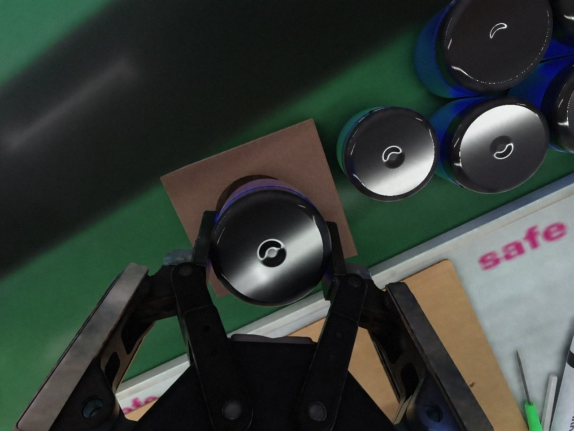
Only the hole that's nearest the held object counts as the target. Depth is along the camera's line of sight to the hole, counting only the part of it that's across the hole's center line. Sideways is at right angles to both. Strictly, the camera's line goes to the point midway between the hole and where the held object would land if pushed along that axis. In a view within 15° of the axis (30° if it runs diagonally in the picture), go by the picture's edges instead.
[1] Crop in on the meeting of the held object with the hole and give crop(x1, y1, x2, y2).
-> crop(170, 150, 350, 330)
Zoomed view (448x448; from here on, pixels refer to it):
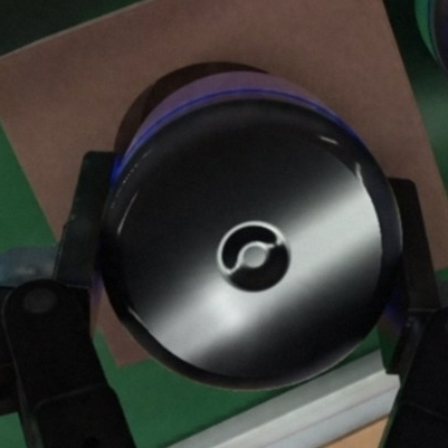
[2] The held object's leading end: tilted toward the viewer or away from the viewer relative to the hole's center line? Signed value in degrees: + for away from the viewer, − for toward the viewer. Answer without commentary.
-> +8.3
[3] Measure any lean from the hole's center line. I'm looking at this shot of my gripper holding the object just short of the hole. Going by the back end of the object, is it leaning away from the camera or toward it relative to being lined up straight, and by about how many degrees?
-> Toward the camera, 8.3°
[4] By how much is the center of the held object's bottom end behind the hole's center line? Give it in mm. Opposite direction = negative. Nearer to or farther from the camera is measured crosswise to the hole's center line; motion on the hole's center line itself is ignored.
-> -3.1
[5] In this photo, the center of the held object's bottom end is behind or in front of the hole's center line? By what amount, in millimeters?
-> In front, 3.1 mm
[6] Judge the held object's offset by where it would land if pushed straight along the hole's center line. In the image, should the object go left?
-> Yes
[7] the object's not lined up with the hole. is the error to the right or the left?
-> to the right
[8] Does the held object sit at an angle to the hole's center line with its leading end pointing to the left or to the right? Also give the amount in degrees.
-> Left, 6.3 deg
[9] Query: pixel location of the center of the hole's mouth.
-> (222, 172)
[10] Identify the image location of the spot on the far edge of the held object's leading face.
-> (203, 295)
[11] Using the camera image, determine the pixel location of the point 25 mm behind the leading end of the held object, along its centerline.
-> (247, 216)
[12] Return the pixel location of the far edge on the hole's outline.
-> (186, 266)
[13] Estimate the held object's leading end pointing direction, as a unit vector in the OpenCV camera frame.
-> [-0.10, -0.21, 0.97]
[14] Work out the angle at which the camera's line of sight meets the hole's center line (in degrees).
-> 19.7 deg
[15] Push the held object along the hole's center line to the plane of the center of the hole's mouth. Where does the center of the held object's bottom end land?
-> (248, 170)
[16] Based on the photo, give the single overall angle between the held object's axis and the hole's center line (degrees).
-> 10.4 deg
